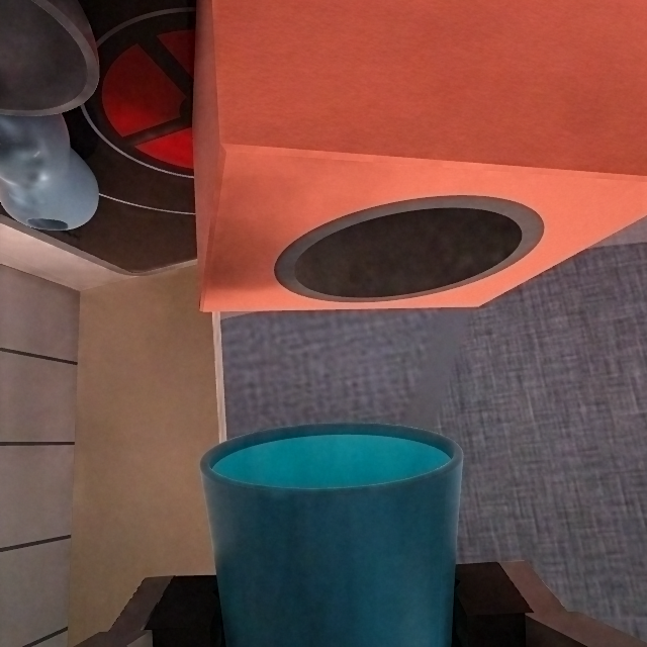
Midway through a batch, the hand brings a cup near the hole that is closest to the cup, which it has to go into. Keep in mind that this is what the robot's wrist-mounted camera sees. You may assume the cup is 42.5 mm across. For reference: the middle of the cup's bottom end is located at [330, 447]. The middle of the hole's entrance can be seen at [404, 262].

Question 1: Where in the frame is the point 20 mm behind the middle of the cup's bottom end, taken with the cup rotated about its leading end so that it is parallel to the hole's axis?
[344, 578]
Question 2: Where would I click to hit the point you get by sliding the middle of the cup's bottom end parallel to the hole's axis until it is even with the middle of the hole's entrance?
[311, 259]
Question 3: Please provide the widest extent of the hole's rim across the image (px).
231
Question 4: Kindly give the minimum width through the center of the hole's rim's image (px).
82
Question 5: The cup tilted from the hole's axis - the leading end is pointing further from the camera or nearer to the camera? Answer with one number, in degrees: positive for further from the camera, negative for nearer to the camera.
-14
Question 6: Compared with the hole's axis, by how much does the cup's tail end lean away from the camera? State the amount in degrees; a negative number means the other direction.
+14
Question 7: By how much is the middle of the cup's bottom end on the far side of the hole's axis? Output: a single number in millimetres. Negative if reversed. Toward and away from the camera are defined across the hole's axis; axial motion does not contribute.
-8.3
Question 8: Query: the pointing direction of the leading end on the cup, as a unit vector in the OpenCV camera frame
[-0.04, -1.00, 0.00]
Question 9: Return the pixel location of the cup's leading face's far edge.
[340, 421]
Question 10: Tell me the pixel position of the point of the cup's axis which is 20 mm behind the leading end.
[335, 567]
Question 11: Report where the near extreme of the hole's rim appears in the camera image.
[410, 210]
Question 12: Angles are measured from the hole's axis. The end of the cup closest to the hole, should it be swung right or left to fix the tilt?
It should be swung left.
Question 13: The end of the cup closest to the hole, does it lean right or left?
It leans right.
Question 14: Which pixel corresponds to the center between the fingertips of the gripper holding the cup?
[336, 603]
